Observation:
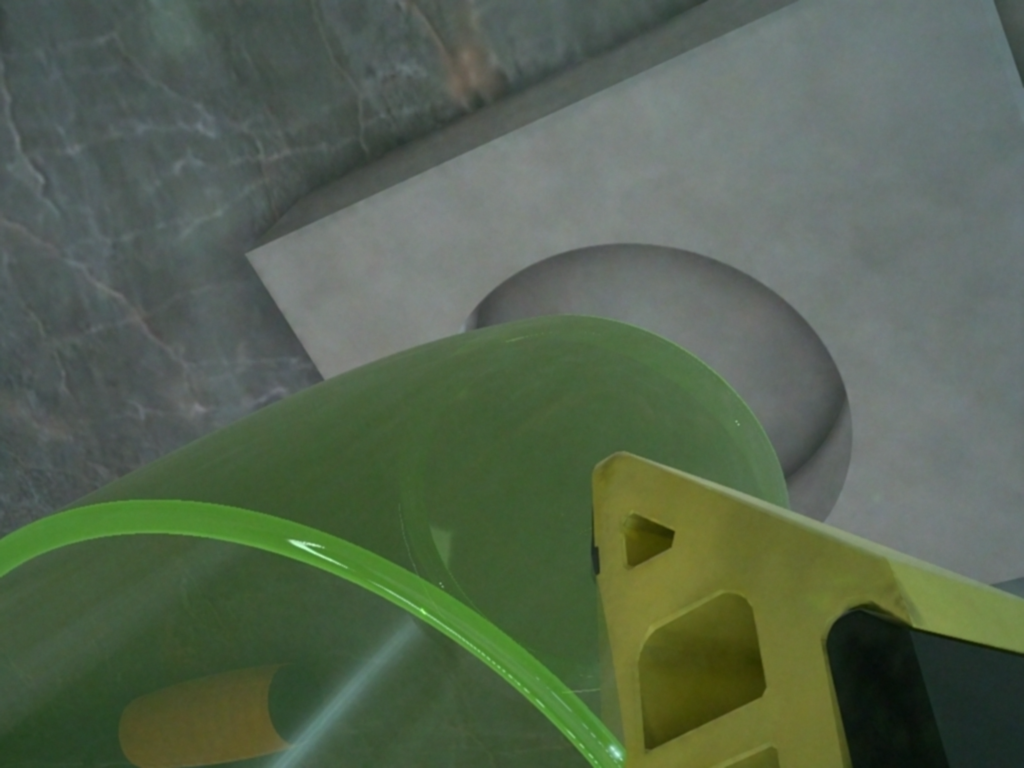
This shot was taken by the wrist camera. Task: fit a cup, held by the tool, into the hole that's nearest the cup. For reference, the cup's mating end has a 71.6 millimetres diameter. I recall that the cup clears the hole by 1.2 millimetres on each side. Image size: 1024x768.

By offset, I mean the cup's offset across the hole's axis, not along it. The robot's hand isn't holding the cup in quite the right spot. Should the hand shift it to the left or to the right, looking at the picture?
It should shift it to the right.

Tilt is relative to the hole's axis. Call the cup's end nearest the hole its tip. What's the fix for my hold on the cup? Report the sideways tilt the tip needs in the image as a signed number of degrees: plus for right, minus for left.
-10°

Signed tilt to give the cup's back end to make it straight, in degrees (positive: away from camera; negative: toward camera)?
+8°

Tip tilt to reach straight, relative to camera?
8° toward the camera.

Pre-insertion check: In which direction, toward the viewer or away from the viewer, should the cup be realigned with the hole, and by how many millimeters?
Away from the viewer, 8 mm

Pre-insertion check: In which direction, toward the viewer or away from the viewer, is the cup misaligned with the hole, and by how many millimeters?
Toward the viewer, 8 mm
